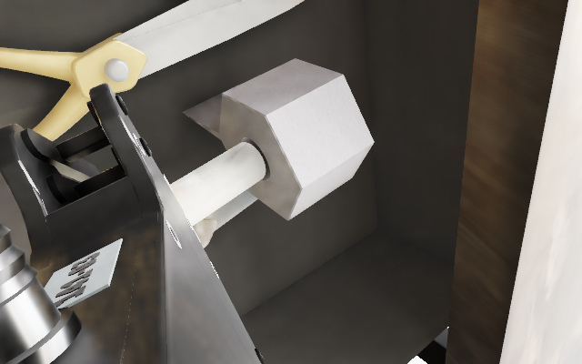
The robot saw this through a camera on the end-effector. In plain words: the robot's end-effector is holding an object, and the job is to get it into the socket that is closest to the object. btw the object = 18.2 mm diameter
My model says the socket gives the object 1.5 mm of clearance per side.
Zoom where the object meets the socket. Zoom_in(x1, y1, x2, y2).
zoom_in(150, 100, 300, 250)
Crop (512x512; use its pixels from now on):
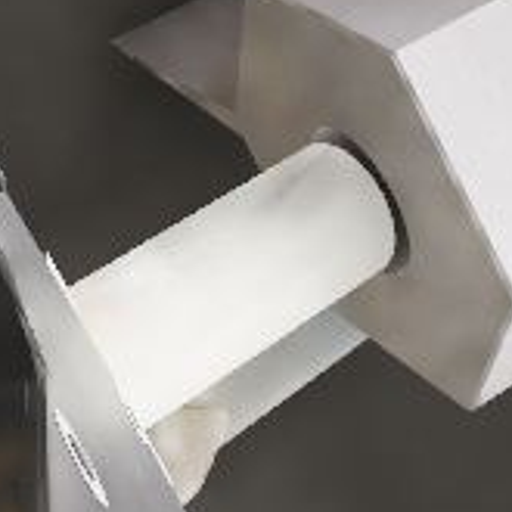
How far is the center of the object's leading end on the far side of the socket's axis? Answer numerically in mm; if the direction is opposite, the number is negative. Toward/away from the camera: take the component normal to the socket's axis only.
1
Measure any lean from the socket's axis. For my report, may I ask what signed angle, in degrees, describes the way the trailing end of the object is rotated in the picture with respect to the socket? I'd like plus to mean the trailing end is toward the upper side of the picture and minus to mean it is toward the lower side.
-2°
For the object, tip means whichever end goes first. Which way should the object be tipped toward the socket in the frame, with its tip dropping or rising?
dropping
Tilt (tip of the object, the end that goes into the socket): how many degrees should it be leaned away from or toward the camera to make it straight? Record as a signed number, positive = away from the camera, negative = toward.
-10°
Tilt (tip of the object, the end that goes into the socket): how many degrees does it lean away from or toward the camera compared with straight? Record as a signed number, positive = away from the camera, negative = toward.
10°
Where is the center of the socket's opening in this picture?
(359, 202)
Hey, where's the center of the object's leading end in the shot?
(346, 207)
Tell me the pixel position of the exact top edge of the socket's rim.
(317, 129)
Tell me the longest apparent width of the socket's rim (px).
167
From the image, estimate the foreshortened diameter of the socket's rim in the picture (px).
64
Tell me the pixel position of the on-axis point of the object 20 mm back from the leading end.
(226, 282)
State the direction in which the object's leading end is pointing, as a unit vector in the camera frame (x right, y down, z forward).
[0.67, -0.48, 0.57]
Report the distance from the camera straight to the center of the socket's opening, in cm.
19.4 cm
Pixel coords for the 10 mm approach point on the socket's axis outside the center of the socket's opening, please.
(295, 239)
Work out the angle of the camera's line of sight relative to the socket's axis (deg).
67
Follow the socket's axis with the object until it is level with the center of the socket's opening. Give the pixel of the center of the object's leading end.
(356, 201)
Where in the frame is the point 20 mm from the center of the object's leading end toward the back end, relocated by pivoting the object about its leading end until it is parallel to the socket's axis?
(214, 282)
